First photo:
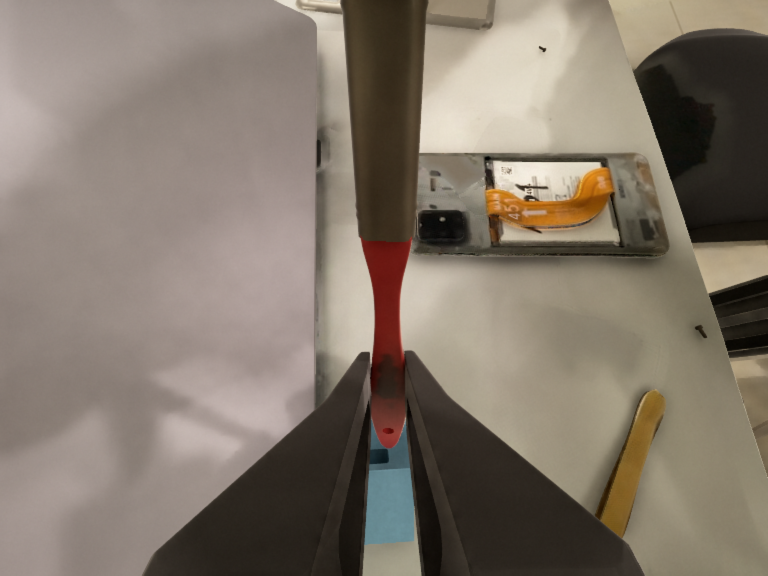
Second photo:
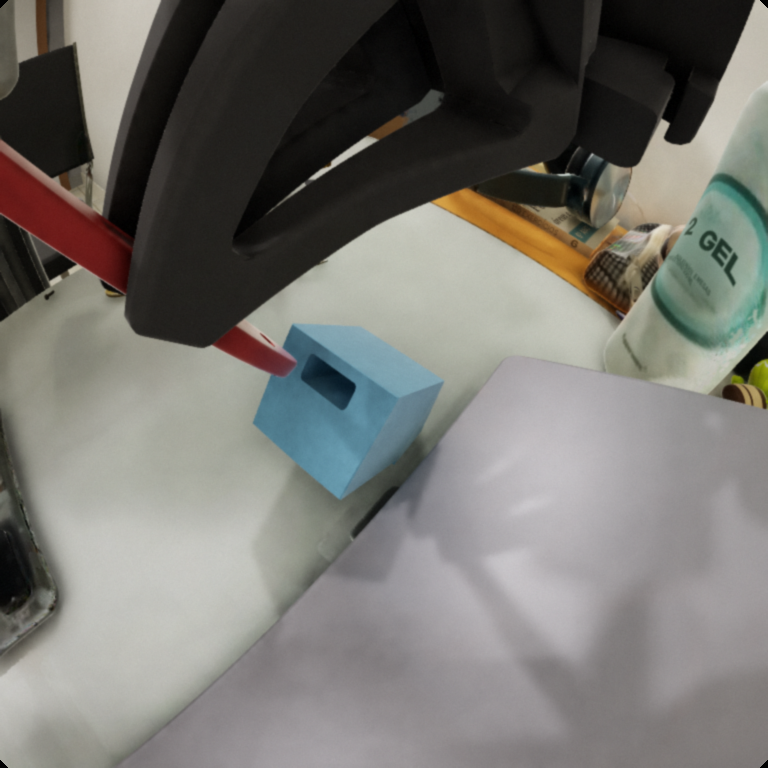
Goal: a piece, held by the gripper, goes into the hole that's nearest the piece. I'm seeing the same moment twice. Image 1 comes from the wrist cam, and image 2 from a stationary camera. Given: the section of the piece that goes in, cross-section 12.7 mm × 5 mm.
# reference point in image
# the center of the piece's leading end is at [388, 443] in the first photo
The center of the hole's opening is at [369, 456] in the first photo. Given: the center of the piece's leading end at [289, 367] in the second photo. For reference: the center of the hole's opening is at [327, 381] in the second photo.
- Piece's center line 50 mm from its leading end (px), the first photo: [387, 364]
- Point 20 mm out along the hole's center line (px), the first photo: [366, 414]
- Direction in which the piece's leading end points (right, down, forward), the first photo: [0.02, 0.76, 0.65]
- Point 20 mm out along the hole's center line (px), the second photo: [271, 392]
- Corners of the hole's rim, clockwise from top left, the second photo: [310, 351], [357, 385], [344, 412], [299, 378]
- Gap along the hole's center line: 5.7 mm
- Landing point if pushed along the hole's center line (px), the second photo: [303, 365]
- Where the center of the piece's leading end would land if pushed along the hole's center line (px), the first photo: [389, 454]
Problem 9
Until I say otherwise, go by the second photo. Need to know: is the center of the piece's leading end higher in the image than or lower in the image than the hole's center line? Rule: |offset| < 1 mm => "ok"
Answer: Higher
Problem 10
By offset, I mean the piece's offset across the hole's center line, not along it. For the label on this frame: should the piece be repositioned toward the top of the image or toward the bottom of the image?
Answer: Bottom
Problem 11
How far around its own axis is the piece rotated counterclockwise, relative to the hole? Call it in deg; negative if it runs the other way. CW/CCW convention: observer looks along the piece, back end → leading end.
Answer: -7
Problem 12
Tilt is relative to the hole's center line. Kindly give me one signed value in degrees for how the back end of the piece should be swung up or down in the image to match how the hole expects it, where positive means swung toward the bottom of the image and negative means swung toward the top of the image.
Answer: +18°
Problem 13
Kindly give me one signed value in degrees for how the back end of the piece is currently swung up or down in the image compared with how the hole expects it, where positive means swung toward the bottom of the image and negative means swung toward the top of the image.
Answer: -18°
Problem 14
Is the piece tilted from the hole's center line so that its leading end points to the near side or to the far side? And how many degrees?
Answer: Far side, 16 degrees
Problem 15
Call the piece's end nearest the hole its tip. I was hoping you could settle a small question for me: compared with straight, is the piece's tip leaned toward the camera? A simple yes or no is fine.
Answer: No
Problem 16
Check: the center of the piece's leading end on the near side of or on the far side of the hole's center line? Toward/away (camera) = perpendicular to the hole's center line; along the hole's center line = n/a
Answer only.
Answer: Far side
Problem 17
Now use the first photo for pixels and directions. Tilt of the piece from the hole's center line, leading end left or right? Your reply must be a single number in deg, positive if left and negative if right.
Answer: 0
